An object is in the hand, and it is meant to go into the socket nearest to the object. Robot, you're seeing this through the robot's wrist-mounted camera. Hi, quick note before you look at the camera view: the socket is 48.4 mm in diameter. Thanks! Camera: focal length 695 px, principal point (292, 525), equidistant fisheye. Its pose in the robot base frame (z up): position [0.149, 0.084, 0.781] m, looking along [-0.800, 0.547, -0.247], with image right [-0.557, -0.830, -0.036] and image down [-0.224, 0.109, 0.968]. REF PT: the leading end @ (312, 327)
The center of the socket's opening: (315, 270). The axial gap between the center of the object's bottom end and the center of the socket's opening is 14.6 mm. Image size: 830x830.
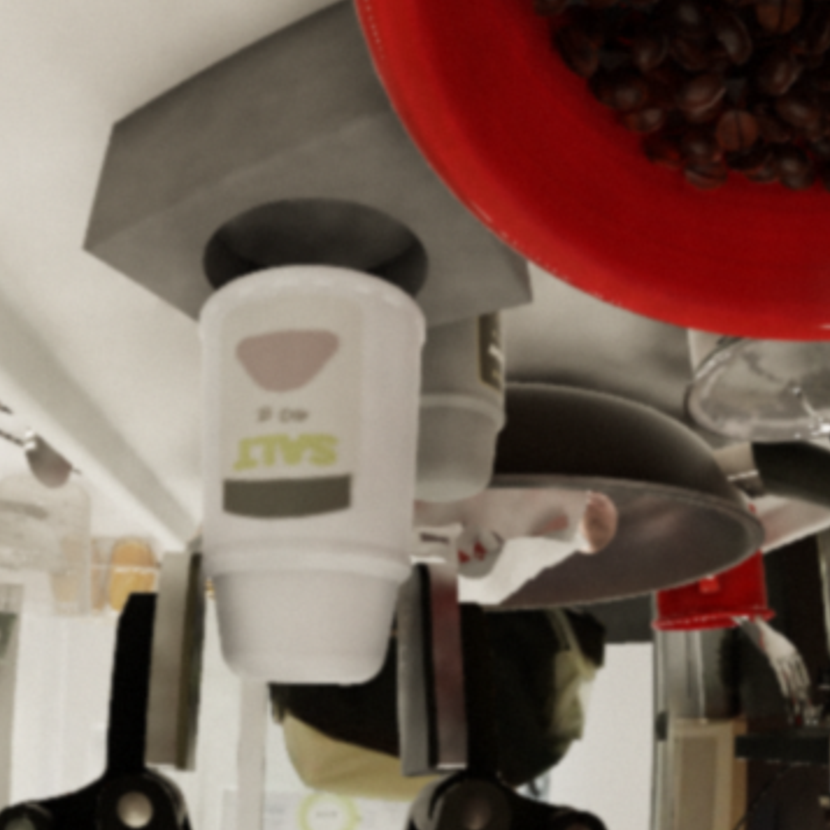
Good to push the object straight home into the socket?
Yes. It's lined up and straight, so push it straight in.

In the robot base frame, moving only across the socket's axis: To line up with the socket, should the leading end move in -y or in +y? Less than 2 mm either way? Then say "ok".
ok

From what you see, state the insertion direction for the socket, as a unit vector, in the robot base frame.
[0.00, 0.00, -1.00]

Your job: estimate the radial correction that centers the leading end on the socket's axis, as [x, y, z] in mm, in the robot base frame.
[-0.4, -0.2, 0.0]

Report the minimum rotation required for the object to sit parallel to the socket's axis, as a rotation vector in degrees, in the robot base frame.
[0, 1, 0]

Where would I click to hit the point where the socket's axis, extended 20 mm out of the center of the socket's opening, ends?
(313, 350)

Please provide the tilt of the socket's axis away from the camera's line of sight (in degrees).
54.6

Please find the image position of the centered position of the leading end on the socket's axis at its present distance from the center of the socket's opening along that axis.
(314, 327)

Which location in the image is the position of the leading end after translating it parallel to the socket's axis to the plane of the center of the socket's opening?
(313, 269)
